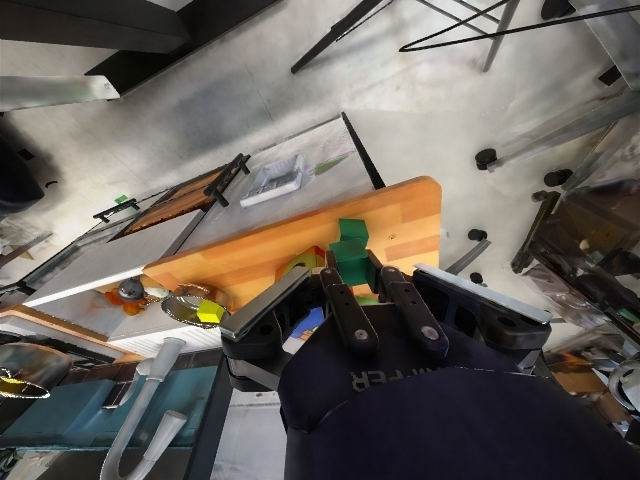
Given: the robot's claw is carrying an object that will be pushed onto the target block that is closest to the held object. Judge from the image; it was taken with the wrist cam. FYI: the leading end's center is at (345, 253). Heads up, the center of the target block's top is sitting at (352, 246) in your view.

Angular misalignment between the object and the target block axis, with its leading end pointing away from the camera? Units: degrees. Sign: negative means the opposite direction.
+9.8
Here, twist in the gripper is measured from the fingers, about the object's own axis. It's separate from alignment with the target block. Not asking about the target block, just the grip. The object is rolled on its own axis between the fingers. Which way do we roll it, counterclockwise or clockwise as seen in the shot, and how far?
Clockwise, 8.8°
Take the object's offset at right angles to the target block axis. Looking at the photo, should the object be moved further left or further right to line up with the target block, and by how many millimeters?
Further right, 8.0 mm
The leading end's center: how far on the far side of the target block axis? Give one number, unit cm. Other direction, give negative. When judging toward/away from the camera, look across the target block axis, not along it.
-1.05
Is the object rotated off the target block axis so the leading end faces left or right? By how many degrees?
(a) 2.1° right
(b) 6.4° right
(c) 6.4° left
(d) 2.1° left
c
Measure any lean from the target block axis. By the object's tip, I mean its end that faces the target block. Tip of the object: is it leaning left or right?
Left.
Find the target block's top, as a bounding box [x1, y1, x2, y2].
[336, 235, 369, 256]
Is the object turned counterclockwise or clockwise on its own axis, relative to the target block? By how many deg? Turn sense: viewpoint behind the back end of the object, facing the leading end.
Counterclockwise, 12.8°
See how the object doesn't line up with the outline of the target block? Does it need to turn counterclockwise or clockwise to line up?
clockwise
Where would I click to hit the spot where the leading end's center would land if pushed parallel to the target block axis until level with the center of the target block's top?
(343, 240)
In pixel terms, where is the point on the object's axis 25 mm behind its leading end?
(351, 270)
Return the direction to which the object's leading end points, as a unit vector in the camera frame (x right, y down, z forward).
[-0.08, -0.52, 0.85]
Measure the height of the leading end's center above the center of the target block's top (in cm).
1.87 cm
